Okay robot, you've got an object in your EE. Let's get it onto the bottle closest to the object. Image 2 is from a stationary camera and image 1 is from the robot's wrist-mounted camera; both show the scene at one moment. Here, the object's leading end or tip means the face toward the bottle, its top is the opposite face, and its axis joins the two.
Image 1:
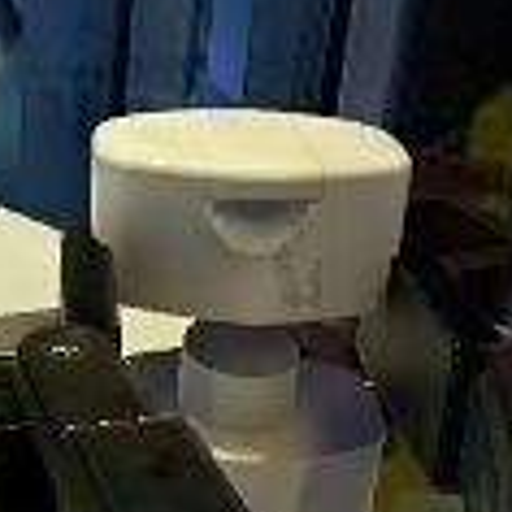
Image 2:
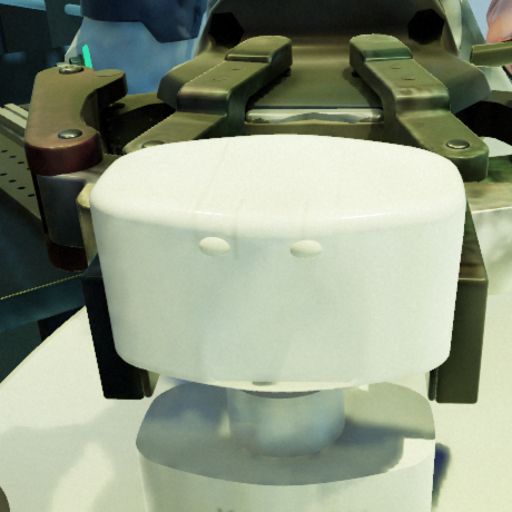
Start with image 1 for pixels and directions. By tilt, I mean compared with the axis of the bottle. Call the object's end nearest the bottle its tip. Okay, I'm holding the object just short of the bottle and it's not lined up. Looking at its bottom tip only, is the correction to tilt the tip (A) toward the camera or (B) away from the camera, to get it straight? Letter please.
B

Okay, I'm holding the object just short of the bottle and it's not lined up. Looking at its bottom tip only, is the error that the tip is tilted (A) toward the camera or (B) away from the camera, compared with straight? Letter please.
A

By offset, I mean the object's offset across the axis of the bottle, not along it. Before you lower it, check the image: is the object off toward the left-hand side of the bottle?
Yes

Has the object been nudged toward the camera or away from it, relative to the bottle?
Away from it
